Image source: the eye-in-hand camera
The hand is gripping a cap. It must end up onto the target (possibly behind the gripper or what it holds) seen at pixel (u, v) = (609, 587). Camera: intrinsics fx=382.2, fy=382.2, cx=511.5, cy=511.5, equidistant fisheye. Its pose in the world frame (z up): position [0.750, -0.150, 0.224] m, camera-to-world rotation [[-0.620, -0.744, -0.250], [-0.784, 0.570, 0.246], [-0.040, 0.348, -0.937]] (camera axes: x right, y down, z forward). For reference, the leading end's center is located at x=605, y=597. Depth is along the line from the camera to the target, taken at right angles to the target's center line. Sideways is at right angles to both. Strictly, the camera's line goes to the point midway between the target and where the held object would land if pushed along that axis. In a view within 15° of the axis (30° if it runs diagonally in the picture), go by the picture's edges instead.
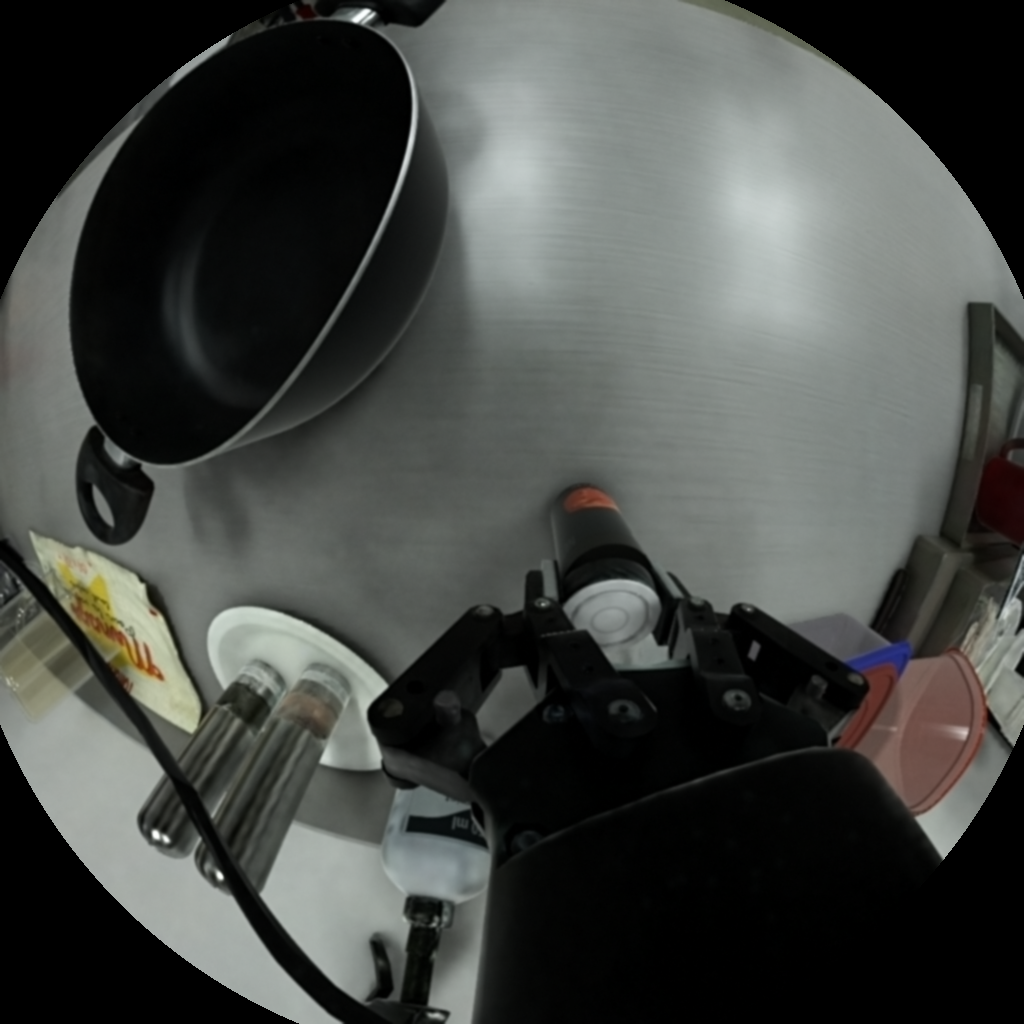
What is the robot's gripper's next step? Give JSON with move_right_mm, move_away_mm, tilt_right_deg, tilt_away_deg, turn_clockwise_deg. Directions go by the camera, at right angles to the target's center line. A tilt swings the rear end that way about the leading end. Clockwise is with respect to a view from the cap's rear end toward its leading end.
{"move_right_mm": 3.0, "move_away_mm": 0.3, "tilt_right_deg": 4, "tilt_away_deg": -10, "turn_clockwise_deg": 0}
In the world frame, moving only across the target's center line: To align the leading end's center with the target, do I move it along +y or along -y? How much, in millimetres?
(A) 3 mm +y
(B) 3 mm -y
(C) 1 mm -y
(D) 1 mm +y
B
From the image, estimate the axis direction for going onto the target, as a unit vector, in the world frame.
[0.00, 0.00, -1.00]
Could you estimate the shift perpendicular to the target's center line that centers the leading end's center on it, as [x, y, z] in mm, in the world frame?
[-1.2, -2.8, 0.0]
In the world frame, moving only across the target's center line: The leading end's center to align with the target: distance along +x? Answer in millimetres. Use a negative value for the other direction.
-1
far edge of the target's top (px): x=620, y=622
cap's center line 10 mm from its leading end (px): x=608, y=615
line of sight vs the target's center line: 34°
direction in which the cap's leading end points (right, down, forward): [0.04, -0.51, 0.86]
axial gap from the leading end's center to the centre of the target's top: 7 mm
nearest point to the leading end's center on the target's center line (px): x=612, y=595
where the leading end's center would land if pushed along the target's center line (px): x=602, y=588
